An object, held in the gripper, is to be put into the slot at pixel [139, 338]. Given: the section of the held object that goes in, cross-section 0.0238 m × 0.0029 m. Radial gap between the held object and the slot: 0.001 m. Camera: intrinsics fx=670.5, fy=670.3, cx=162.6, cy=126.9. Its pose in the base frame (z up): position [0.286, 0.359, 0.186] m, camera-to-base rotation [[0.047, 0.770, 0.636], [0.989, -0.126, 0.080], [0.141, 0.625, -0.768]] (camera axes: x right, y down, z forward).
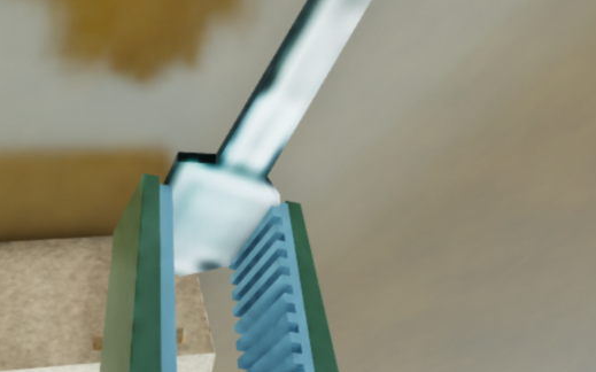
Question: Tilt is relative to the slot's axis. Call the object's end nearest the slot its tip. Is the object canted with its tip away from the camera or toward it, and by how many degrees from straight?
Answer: Tip away from the camera, 4°
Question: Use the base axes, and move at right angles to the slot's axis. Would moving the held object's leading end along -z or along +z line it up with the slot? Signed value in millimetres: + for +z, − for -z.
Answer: -1.4
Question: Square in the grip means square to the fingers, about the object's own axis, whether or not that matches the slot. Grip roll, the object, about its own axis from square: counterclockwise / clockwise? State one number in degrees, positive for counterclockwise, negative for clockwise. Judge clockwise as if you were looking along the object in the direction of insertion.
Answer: -7
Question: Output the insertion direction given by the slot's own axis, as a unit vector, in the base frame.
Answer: [0.99, -0.12, 0.00]
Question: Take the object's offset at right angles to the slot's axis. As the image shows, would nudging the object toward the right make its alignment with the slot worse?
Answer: Yes
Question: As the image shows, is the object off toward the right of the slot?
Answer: Yes
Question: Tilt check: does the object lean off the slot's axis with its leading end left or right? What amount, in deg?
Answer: Left, 14 deg
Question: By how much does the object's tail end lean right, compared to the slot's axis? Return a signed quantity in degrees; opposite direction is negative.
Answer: +14
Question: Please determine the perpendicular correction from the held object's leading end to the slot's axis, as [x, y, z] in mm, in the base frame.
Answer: [-0.8, -6.6, -1.4]
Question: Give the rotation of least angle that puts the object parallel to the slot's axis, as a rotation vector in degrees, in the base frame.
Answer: [-1, -7, 13]
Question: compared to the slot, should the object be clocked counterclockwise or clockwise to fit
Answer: counterclockwise
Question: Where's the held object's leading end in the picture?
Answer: (173, 269)
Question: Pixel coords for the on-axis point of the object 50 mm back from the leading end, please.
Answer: (254, 133)
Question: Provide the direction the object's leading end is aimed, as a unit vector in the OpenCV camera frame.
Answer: [-0.31, 0.68, 0.66]
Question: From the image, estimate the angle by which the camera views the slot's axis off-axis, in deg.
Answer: 34 deg
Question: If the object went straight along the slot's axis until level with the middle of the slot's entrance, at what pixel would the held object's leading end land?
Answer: (164, 341)
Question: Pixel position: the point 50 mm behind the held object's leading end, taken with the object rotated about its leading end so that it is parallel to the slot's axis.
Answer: (194, 109)
